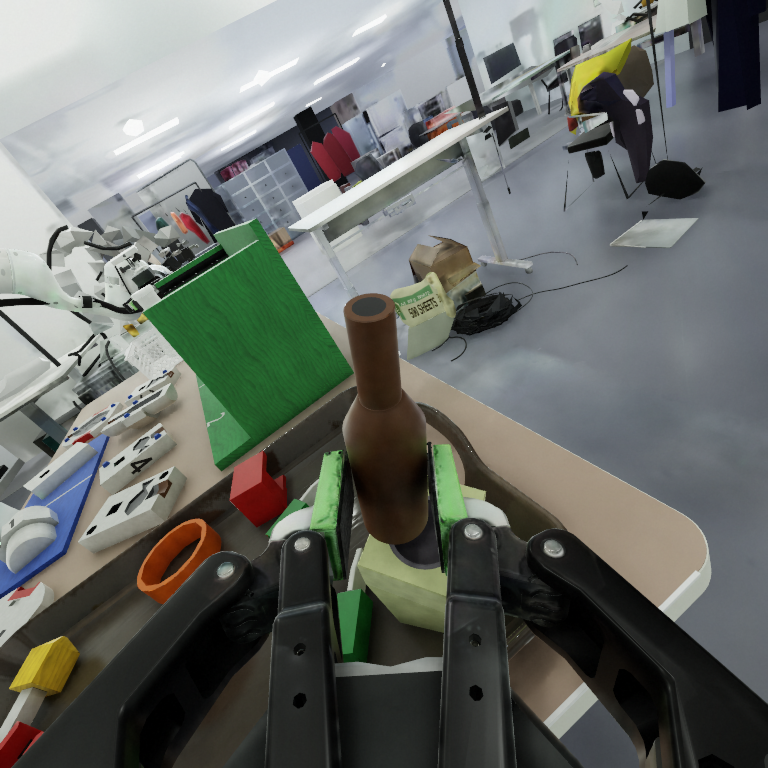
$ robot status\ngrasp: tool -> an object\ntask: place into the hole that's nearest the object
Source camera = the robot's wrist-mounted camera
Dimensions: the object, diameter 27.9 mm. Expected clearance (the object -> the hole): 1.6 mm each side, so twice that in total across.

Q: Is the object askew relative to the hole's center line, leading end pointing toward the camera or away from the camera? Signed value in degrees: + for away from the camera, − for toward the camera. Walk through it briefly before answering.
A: If it were straight, the object would be seen about 25° from end-on
It's seen about 30° from end-on
Its tail end leans 30 - 25 = 5° away from the camera, so its leading end points toward the camera
So: -5
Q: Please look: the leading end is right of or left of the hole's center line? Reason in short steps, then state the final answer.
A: Leading end at [395, 513], hole at [424, 530]
Gap along the axis ≈ 23.5 mm
Pushed straight in, it lands at [400, 535]
Its miss has a component of 24.4 px left
Scale that way ≈ 2.13 px/mm
Offset = 24.4 / 2.13 = 11.5 mm
So: Left
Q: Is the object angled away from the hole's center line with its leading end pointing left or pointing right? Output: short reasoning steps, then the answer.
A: Leading end at [395, 513]
50 mm back along its center line: [386, 439]
If it were straight, that would be at [381, 449]
The difference has a component of 6.0 px right
At about 2.91 px/mm, that's 6.0 / 2.91 = 2.1 mm
Its tail end leans asin(2.1 / 50) = 2° that way, so its leading end points left
So: Left
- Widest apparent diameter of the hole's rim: 67 px
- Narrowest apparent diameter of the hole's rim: 65 px
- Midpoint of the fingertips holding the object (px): [389, 470]
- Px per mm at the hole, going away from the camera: 2.1
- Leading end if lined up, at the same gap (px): [421, 508]
